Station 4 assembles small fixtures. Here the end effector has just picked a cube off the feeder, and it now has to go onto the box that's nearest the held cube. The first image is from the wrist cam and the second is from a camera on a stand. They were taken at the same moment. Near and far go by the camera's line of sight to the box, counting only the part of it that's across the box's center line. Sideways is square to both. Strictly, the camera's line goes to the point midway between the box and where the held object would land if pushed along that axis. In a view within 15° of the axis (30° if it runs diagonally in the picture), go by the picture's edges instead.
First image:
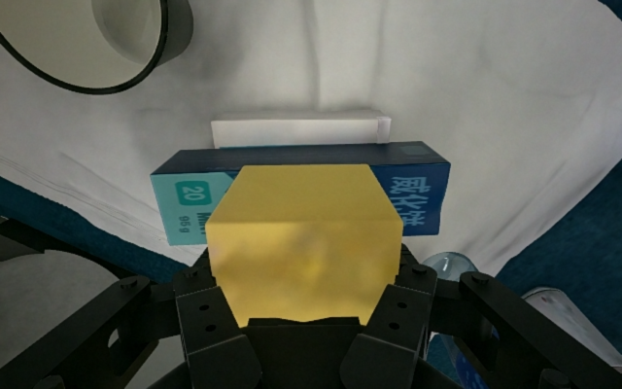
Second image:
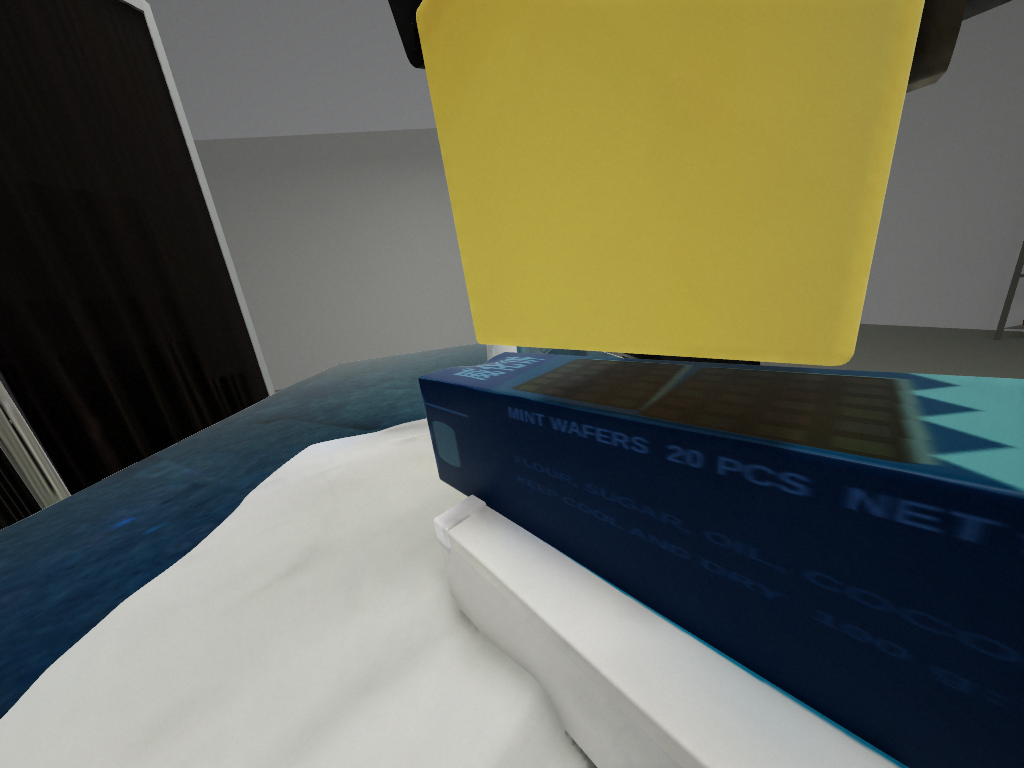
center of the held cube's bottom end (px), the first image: (306, 220)
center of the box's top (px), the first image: (302, 207)
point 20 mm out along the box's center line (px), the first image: (302, 222)
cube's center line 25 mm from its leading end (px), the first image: (306, 241)
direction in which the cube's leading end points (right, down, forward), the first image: [-0.01, -0.37, 0.93]
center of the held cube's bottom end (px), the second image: (659, 317)
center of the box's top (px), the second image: (668, 382)
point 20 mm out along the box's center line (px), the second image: (669, 308)
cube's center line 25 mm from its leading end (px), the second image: (658, 212)
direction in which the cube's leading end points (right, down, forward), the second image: [0.16, 0.93, 0.32]
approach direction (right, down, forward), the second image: [0.12, 0.96, 0.27]
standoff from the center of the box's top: 17.9 mm
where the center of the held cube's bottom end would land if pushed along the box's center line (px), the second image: (659, 382)
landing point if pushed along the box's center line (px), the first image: (306, 206)

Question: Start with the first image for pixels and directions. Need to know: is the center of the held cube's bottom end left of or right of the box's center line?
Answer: right

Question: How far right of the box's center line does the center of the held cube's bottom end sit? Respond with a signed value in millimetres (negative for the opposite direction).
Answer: 2.2

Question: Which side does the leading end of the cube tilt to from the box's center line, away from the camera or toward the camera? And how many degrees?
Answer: away, 4°

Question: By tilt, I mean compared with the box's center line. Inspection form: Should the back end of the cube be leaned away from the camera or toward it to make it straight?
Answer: The back end should be leaned 4° away from the camera.

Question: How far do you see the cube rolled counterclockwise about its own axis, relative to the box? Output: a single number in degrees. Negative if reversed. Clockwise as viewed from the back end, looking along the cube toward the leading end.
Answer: -1
